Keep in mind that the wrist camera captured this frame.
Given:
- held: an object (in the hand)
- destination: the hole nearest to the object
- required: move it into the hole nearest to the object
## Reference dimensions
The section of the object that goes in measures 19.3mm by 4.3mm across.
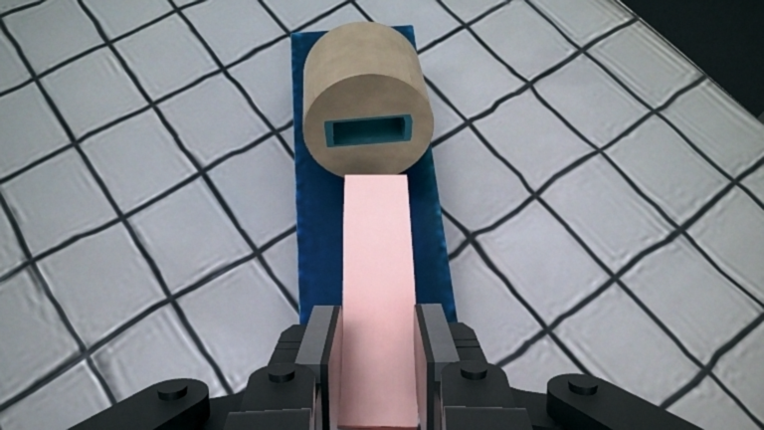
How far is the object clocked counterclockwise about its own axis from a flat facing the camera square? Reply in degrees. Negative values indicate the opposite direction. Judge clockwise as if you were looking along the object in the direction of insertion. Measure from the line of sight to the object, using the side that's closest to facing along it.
1
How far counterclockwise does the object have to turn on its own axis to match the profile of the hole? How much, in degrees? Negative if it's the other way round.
1
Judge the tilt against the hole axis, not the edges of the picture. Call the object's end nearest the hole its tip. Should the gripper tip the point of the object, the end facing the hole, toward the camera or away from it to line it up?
Away from it
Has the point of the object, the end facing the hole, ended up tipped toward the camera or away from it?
Toward the camera
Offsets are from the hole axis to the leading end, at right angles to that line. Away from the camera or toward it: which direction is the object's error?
Away from the camera.
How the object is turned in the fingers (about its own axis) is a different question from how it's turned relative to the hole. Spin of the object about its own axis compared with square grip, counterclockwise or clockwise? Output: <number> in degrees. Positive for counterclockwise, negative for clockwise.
1
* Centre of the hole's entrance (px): (369, 131)
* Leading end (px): (376, 177)
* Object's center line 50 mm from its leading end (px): (378, 335)
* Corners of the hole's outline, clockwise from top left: (331, 122), (405, 116), (405, 139), (333, 144)
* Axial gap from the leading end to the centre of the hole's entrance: 21.3 mm
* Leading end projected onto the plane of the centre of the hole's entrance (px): (371, 136)
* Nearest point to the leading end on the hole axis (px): (373, 172)
